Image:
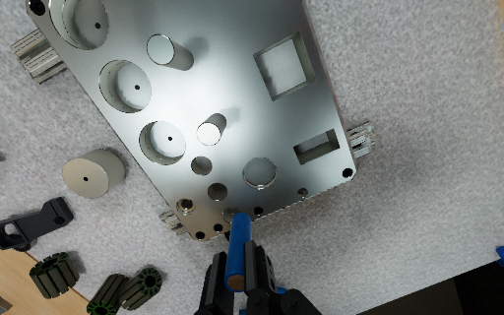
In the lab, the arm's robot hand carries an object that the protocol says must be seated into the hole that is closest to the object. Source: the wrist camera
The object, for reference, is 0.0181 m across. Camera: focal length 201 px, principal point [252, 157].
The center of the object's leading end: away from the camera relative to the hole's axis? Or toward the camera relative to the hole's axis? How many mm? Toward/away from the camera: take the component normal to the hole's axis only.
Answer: 4 mm toward
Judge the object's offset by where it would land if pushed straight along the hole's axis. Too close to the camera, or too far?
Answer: Too close.
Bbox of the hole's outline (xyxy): [222, 207, 241, 223]
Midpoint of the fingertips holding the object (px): [239, 262]
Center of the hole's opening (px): [232, 215]
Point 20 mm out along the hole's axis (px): [230, 228]
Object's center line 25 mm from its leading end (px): [240, 239]
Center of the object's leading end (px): [241, 220]
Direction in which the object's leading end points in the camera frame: [-0.01, -0.34, 0.94]
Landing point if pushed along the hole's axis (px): [241, 212]
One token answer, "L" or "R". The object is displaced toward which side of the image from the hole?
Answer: R
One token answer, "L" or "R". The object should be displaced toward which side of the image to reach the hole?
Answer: L
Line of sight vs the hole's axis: 36.1°
